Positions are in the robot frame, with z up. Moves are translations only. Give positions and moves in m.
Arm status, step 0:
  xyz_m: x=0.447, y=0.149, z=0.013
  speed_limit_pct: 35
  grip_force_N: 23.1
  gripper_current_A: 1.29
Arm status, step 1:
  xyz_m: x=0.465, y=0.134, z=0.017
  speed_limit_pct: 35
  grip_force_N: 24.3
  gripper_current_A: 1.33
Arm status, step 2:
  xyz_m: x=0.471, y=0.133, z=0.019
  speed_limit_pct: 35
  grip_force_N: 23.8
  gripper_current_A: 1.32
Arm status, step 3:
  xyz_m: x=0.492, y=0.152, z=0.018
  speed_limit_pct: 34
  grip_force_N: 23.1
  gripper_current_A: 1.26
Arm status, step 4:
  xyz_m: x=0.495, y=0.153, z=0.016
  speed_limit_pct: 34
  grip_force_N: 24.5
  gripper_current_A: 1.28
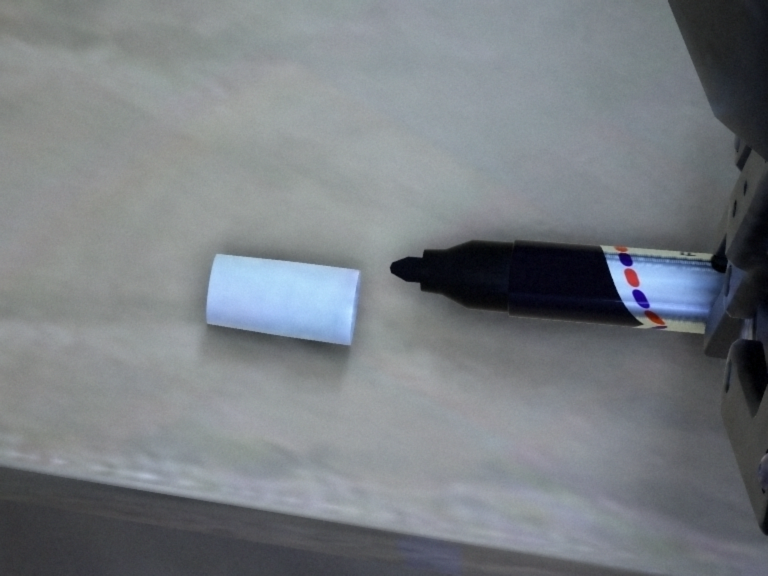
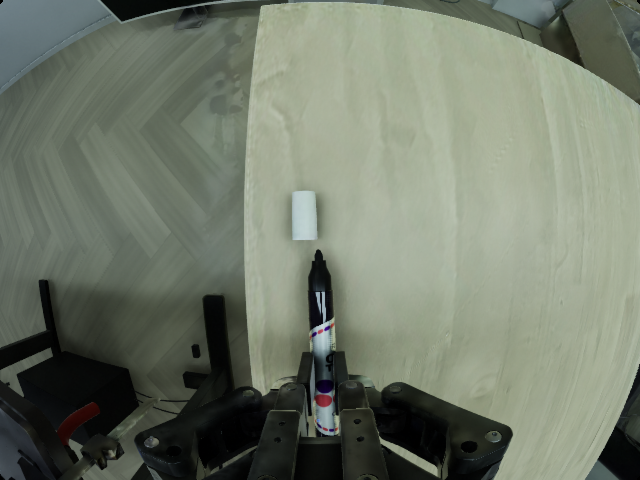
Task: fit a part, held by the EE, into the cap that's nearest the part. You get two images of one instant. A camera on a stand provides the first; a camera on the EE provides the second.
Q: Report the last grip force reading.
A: 24.5 N
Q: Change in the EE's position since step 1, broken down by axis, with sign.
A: x=0.030, y=0.019, z=-0.001
